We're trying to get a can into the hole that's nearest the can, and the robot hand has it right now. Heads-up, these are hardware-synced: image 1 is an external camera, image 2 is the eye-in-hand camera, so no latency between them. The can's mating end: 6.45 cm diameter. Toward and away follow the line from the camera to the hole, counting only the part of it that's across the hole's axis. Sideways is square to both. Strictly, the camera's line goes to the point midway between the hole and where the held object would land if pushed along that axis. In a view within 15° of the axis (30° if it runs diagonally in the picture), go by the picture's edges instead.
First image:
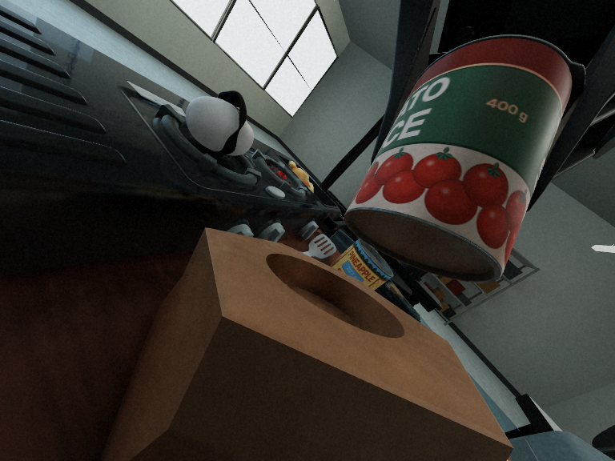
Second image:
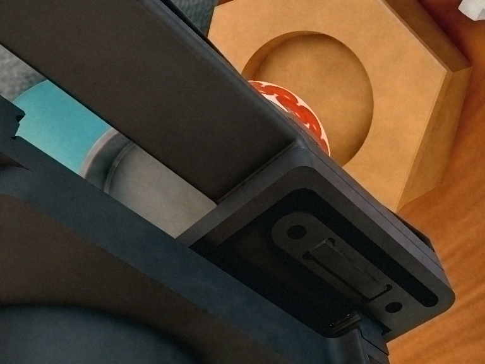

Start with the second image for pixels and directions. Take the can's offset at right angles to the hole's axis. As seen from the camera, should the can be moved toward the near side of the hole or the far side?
near

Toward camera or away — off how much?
12.4 mm away from the camera.

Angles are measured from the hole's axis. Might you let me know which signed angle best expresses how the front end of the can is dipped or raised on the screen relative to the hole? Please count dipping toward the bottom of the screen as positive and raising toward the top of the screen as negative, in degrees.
-8°

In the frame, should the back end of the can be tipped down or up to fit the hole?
up

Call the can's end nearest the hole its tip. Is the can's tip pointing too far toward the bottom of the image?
No

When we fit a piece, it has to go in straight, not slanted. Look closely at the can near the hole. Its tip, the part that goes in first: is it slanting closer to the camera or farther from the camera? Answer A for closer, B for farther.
B

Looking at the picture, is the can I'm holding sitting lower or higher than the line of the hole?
lower

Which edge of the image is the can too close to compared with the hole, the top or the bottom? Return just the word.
bottom

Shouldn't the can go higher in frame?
Yes
